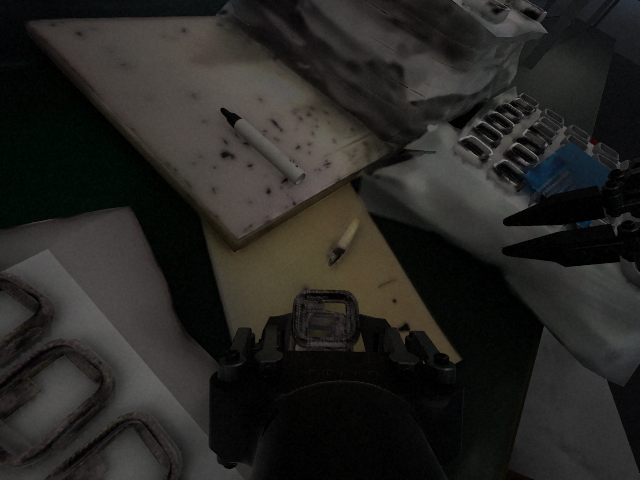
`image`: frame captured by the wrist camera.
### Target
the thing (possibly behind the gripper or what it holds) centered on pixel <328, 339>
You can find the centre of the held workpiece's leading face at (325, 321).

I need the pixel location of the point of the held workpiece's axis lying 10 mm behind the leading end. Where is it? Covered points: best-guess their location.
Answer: (326, 315)

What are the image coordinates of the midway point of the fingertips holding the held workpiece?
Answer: (325, 317)

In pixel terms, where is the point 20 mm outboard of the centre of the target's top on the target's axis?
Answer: (338, 330)

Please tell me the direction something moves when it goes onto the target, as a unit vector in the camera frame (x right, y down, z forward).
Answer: [-0.31, 0.58, 0.76]

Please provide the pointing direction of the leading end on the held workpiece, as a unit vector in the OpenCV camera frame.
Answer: [-0.03, 0.64, 0.77]

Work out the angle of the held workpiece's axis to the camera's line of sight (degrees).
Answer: 25

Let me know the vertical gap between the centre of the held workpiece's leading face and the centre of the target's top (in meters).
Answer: 0.0108

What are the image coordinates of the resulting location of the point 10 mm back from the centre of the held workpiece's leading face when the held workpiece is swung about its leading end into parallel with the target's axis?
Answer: (329, 315)

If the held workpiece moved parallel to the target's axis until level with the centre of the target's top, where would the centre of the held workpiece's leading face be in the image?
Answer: (321, 326)

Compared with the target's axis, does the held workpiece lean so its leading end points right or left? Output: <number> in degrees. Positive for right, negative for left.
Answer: 16

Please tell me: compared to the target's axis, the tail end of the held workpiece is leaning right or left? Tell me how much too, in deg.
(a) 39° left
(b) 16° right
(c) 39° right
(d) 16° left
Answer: d

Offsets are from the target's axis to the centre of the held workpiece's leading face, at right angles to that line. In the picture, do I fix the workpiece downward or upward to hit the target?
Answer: Fix it downward in the picture.

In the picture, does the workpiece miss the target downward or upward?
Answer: It misses upward in the picture.

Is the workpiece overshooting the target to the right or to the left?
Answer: left
